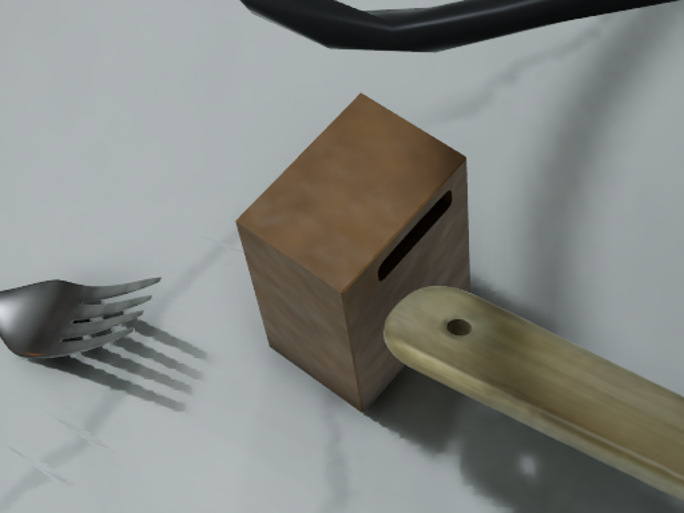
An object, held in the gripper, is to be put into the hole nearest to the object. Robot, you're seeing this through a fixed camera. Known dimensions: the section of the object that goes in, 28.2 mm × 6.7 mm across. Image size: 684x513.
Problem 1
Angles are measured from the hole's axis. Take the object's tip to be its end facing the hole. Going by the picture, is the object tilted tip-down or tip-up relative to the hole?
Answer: tip-down
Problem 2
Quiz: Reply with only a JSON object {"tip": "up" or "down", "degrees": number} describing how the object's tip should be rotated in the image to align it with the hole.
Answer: {"tip": "up", "degrees": 6.4}
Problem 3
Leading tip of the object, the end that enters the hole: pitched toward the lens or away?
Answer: Away
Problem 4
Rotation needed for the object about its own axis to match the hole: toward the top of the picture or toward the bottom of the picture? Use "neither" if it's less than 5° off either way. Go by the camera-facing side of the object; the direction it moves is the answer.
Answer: Down
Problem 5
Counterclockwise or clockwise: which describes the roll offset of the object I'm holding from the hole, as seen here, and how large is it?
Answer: Clockwise, 18.6°.
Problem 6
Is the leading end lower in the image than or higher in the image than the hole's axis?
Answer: Lower
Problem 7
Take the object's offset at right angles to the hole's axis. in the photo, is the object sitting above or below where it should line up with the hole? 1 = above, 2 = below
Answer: 2
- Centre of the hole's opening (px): x=415, y=234
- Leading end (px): x=398, y=307
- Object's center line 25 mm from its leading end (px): x=481, y=350
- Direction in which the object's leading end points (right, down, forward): [-0.80, -0.40, 0.45]
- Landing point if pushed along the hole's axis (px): x=378, y=294
